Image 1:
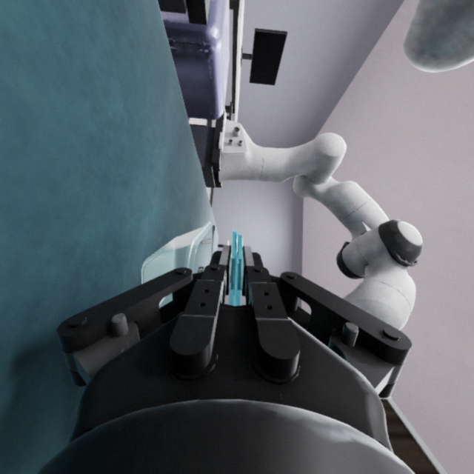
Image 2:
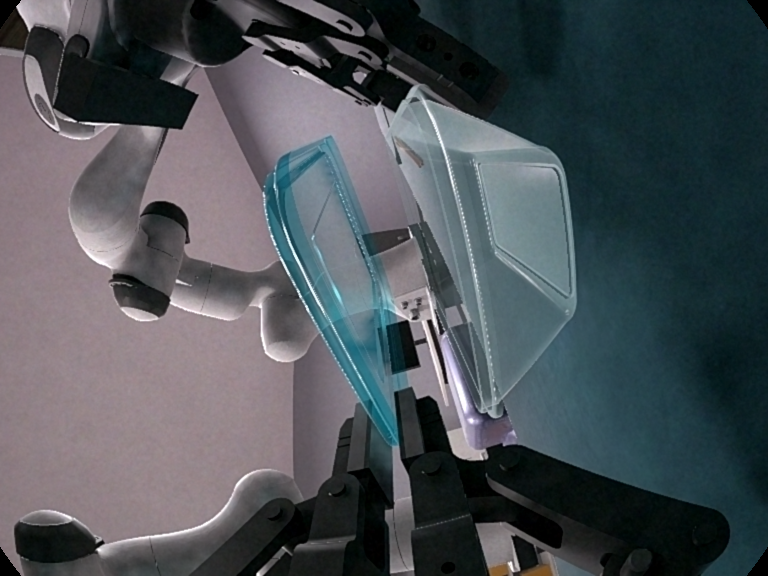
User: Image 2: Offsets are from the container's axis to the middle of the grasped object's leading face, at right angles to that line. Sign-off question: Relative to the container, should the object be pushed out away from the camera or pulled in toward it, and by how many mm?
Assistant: Out away from the camera, 3.4 mm

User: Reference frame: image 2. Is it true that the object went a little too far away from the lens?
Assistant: No

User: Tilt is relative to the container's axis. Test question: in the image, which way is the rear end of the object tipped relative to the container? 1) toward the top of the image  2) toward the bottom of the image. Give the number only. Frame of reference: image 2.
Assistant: 2

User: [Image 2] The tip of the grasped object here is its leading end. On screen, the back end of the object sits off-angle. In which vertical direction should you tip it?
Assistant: Up

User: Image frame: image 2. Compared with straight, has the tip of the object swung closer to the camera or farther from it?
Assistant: closer

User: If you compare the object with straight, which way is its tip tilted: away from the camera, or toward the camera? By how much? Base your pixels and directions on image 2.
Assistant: Toward the camera, 2 degrees

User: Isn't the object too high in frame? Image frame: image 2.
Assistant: No
